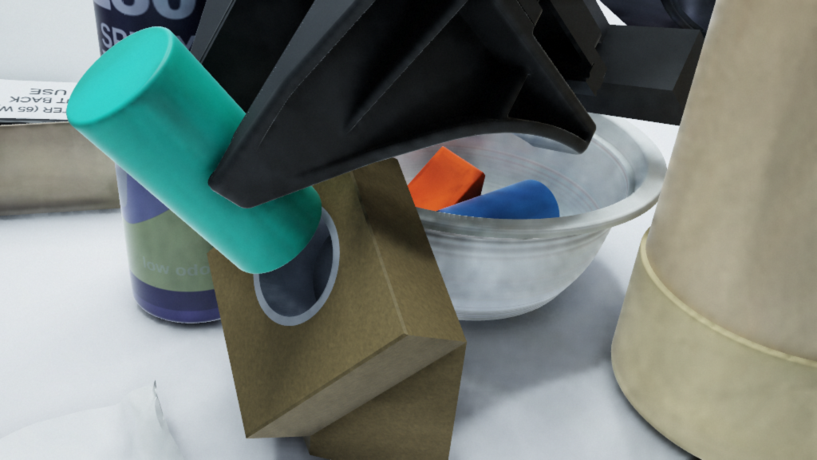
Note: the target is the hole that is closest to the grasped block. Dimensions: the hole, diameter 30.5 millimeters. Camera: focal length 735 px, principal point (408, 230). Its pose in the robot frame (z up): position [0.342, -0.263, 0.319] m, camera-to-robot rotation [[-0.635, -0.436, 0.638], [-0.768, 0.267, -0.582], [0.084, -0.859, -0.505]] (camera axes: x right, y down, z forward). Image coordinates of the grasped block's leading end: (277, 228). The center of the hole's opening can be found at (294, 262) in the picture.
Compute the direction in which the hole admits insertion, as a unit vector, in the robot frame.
[0.00, -0.88, -0.48]
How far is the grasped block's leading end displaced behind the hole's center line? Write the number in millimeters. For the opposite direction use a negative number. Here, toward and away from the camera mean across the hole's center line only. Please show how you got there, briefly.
Leading end at (277, 228), hole at (294, 262)
Gap along the axis ≈ 7.5 mm
Pushed straight in, it lands at (297, 233)
Its miss has a component of 2.8 px away from the viewer
Scale that way ≈ 2.36 px/mm
Offset = 2.8 / 2.36 = 1.2 mm
=> +1.2
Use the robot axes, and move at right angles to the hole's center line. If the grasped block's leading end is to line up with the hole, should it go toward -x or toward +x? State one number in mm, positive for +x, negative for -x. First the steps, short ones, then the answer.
Move toward the bottom of the picture ≈ 8.0 mm, along [-0.33, 0.46, -0.83]
Move away from the viewer ≈ -1.2 mm, along [0.95, 0.16, -0.29]
x: 8.0 × -0.33 + -1.2 × 0.95 = -3.8 mm
=> -3.8
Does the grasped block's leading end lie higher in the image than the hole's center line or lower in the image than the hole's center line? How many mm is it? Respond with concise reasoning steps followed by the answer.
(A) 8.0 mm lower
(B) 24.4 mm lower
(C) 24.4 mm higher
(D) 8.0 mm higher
Leading end at (277, 228), hole at (294, 262)
Gap along the axis ≈ 7.5 mm
Pushed straight in, it lands at (297, 233)
Its miss has a component of 28.6 px toward the top of the picture
Scale that way ≈ 3.58 px/mm
Offset = 28.6 / 3.58 = 8.0 mm
=> D
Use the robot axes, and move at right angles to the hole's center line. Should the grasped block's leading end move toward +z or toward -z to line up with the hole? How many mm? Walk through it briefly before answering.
Move toward the bottom of the picture ≈ 8.0 mm, along [-0.33, 0.46, -0.83]
Move away from the viewer ≈ -1.2 mm, along [0.95, 0.16, -0.29]
z: 8.0 × -0.83 + -1.2 × -0.29 = -6.3 mm
=> -z, 6.3 mm
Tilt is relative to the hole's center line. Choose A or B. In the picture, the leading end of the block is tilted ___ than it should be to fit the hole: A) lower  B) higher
A
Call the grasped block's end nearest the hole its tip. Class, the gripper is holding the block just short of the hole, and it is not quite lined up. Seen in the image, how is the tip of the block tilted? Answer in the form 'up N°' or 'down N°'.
down 24°
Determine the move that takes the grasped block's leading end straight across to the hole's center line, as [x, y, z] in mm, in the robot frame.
[-3.7, 3.5, -6.3]
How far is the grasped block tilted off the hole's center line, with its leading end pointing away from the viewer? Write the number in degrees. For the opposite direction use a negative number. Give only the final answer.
+3
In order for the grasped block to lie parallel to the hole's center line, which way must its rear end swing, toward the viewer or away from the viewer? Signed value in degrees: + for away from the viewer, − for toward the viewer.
+3
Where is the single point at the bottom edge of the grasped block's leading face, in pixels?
(249, 274)
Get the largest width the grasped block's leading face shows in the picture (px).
109 px
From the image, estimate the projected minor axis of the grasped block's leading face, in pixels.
66 px
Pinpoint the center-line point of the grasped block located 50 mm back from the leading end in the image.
(149, 104)
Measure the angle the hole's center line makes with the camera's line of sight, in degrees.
49°
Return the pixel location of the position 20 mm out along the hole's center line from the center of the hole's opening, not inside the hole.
(236, 250)
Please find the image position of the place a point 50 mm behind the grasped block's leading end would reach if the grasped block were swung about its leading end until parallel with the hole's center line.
(104, 187)
